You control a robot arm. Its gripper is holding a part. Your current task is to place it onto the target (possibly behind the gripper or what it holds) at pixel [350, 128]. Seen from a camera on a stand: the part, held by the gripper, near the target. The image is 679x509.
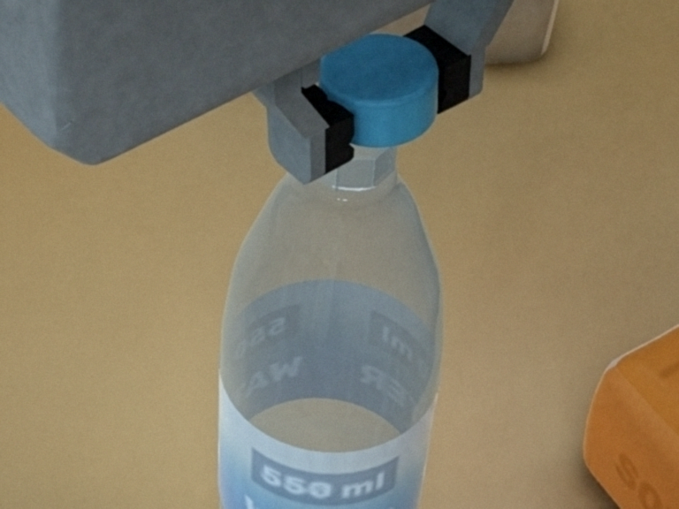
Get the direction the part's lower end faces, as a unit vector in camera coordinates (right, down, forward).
[0.02, 0.73, 0.68]
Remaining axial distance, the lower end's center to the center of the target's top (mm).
3 mm
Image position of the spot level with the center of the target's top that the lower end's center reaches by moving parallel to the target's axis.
(377, 121)
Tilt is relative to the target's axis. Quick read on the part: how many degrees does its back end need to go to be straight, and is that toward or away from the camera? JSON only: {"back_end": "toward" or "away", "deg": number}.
{"back_end": "toward", "deg": 4}
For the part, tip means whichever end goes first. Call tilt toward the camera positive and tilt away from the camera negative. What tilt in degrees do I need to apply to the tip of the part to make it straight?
-4°
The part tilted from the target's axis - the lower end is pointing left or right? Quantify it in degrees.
Right, 5°
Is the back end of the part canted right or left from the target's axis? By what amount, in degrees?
Left, 5°
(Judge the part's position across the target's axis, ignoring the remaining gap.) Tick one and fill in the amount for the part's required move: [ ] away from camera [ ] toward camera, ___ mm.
Toward camera, 4 mm
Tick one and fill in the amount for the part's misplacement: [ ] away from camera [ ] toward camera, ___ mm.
Away from camera, 4 mm
